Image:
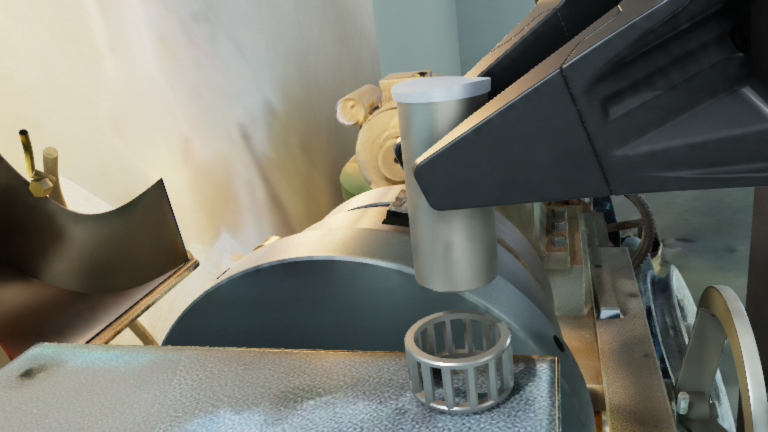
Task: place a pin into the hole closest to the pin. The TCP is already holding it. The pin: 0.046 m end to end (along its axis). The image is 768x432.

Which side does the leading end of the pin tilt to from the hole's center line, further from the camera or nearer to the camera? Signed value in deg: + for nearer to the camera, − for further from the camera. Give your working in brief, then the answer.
If it were straight, the pin would be seen about 65° from end-on
It's seen about 66° from end-on
Its upper end leans 66 - 65 = 1° further from the camera, so its leading end points nearer to the camera
=> 1
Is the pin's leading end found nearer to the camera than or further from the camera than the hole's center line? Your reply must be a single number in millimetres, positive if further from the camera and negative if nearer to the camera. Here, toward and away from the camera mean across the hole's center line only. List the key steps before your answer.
Leading end at (456, 275), hole at (456, 334)
Gap along the axis ≈ 11.5 mm
Pushed straight in, it lands at (460, 318)
Its miss has a component of 16.1 px further from the camera
Scale that way ≈ 2.11 px/mm
Offset = 16.1 / 2.11 = 7.6 mm
=> 7.6
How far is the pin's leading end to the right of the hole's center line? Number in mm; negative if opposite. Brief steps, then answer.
Leading end at (456, 275), hole at (456, 334)
Gap along the axis ≈ 11.5 mm
Pushed straight in, it lands at (460, 318)
Its miss has a component of 5.4 px to the right
Scale that way ≈ 4.22 px/mm
Offset = 5.4 / 4.22 = 1.3 mm
=> 1.3
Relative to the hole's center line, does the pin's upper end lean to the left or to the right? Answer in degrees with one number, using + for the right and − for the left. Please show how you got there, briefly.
Leading end at (456, 275)
30 mm back along its center line: (446, 152)
If it were straight, that would be at (445, 153)
The difference has a component of 0.7 px to the right
At about 4.51 px/mm, that's 0.7 / 4.51 = 0.2 mm
Its upper end leans asin(0.2 / 30) = 0° that way
=> 0
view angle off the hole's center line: 60 deg
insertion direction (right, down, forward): [0.12, 0.94, 0.33]
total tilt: 1 deg
